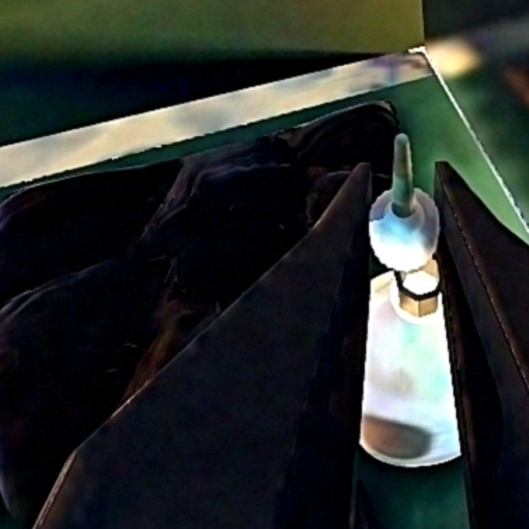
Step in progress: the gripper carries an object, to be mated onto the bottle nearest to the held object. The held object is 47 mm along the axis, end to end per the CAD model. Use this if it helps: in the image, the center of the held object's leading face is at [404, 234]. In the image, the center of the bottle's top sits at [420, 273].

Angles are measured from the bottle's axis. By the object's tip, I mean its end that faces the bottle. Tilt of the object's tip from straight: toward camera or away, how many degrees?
Away, 14°
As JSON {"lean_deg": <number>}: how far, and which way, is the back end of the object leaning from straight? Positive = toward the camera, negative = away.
{"lean_deg": 14}
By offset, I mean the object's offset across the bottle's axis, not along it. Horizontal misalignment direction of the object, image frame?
left
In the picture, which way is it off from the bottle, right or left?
left
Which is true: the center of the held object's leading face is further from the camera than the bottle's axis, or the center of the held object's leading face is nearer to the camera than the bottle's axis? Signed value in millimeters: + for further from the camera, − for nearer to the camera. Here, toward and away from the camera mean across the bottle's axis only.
7.3
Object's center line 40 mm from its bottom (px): [401, 158]
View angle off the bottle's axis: 28°
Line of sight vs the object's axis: 18°
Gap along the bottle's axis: 4.0 mm
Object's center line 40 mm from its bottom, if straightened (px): [401, 113]
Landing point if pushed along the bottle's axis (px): [404, 244]
